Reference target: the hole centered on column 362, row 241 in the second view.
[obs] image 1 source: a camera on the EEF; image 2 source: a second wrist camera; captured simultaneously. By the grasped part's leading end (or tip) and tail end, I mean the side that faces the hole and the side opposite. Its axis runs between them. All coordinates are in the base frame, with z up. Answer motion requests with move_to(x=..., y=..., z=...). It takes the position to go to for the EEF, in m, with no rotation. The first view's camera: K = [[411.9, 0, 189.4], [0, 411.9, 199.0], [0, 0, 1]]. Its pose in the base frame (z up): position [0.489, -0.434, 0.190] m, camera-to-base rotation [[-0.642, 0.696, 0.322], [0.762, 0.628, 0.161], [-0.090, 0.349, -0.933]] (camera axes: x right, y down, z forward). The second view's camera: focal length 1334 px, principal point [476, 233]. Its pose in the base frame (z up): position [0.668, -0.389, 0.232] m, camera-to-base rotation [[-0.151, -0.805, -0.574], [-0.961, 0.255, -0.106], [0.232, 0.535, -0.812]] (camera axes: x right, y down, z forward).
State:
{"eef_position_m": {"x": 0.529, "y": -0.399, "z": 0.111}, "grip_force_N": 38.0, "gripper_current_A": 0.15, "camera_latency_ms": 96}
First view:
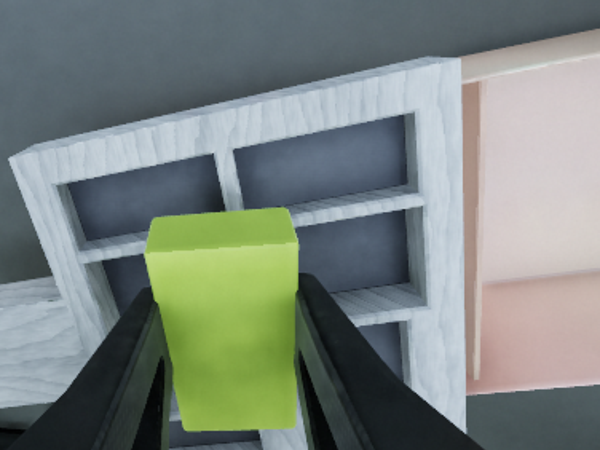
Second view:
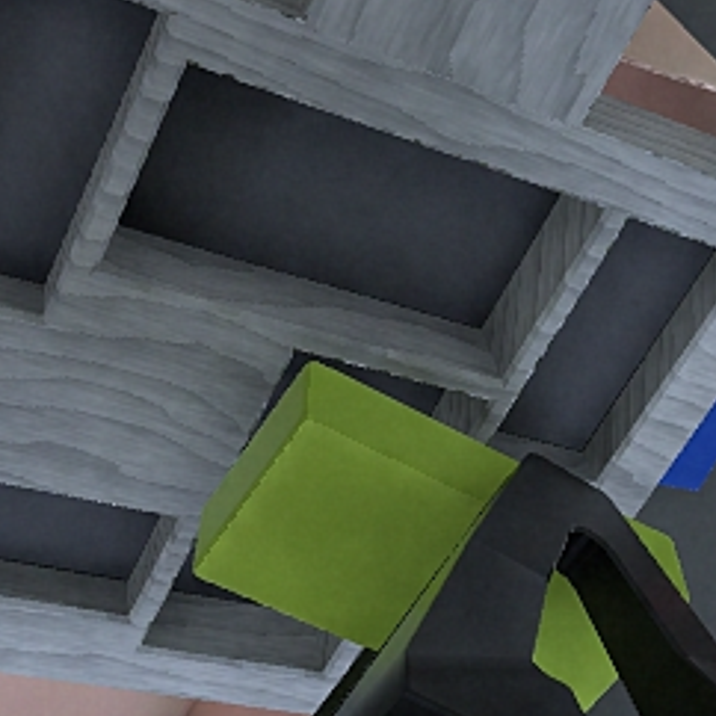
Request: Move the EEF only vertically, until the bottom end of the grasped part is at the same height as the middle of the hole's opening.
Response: move_to(x=0.529, y=-0.399, z=0.091)
